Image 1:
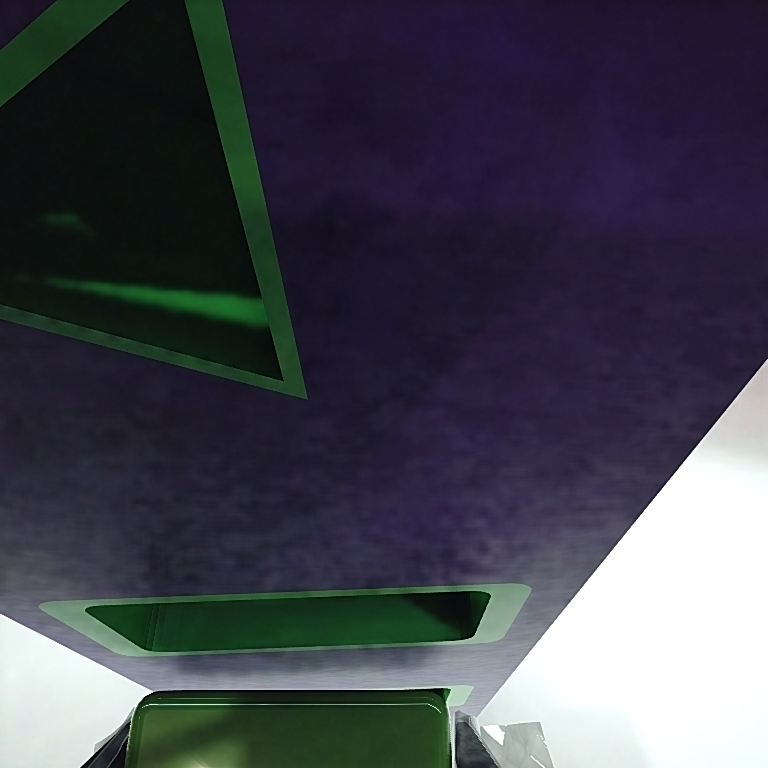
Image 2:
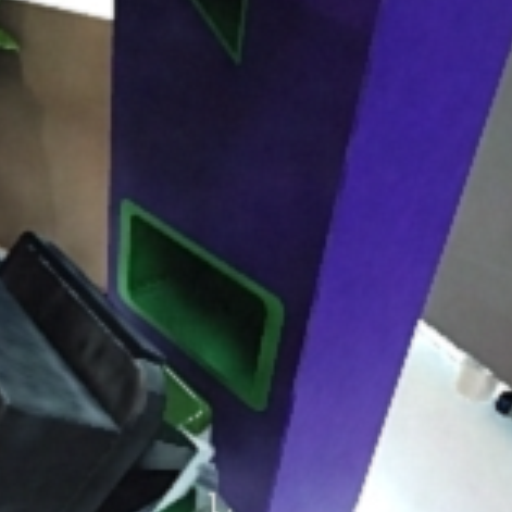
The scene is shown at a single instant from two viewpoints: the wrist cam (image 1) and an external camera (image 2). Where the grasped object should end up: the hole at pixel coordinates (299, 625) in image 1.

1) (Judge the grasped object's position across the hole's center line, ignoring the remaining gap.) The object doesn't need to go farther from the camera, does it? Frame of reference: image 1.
No, it doesn't.
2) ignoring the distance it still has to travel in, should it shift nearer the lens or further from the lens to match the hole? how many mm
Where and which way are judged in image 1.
nearer the lens, 24 mm
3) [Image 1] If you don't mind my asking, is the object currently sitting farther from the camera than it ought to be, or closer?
farther
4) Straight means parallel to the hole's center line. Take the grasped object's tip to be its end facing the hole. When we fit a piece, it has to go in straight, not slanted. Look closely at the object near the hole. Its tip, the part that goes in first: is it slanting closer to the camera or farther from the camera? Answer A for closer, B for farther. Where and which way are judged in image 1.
A
